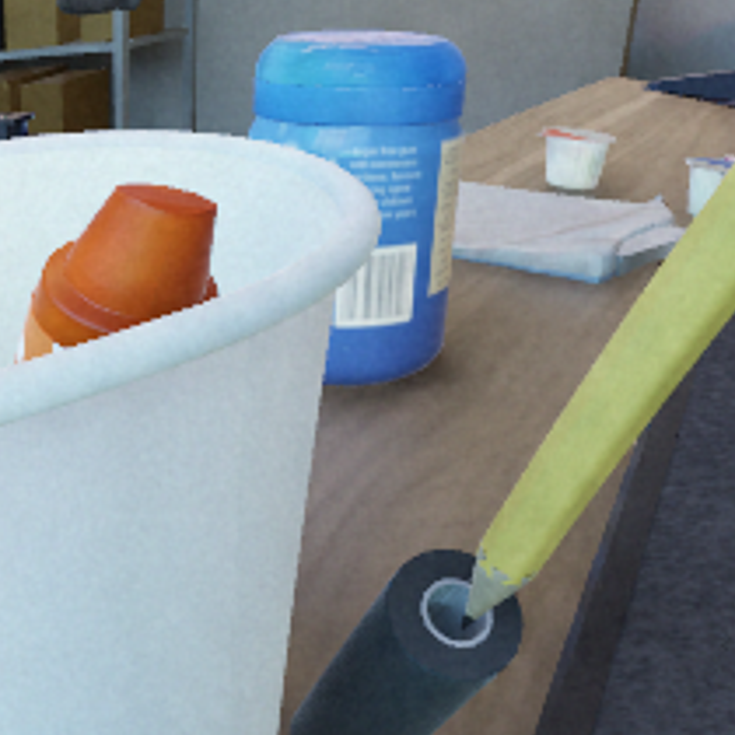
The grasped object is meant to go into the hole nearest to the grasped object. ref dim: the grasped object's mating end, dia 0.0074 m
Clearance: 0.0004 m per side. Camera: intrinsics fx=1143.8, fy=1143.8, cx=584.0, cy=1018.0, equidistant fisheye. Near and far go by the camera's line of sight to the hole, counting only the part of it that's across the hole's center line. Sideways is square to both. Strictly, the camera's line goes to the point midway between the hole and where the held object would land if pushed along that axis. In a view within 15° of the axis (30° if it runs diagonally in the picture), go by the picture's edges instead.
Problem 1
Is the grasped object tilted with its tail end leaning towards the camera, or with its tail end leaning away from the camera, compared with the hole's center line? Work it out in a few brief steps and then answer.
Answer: If it were straight, the grasped object would be seen about 33° from end-on
It's seen about 37° from end-on
Its tail end leans 37 - 33 = 4° away from the camera, so its leading end points towards the camera
Answer: away
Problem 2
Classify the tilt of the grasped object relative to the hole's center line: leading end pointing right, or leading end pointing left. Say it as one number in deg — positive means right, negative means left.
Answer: 6
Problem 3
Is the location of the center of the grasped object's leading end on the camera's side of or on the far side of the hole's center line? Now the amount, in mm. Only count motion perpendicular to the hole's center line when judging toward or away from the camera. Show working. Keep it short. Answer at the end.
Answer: Leading end at x=463, y=627, hole at x=457, y=612
Gap along the axis ≈ 0.9 mm
Pushed straight in, it lands at x=460, y=630
Its miss has a component of 11.5 px towards the camera
Scale that way ≈ 6.58 px/mm
Offset = 11.5 / 6.58 = 1.7 mm
Answer: camera's side, 1.7 mm
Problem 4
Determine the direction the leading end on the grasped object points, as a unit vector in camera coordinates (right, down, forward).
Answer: [-0.41, 0.21, 0.89]
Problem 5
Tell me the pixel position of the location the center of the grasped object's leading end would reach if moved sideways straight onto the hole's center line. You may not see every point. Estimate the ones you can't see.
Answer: x=459, y=609
